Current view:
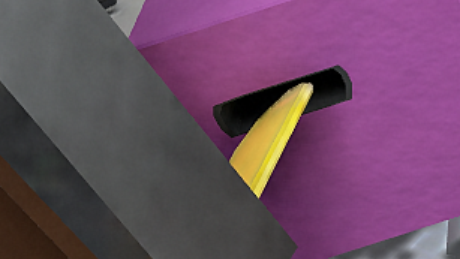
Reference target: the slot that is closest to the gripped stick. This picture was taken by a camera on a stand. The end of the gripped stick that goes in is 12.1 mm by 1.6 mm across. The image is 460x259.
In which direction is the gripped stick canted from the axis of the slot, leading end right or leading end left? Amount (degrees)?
10° right
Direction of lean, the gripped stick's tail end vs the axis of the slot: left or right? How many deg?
10° left
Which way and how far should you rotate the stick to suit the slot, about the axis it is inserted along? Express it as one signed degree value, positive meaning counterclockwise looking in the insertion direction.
-26°
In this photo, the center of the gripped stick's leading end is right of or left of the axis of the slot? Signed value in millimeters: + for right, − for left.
0.3
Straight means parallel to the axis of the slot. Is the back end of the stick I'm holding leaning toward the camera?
No.
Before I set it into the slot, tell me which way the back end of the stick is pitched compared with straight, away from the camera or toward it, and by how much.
Away from the camera by 7°
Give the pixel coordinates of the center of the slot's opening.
(283, 101)
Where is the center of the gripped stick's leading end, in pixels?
(287, 97)
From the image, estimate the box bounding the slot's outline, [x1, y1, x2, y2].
[219, 69, 345, 133]
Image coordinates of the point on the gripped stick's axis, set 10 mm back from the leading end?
(260, 145)
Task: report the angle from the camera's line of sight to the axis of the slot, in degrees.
30
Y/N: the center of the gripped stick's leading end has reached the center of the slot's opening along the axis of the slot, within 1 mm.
yes
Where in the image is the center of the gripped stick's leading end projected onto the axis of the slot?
(283, 100)
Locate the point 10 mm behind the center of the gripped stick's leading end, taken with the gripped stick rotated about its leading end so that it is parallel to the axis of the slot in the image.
(277, 141)
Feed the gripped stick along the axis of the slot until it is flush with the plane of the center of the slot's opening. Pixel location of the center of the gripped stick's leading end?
(287, 97)
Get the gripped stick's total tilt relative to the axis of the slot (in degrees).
12
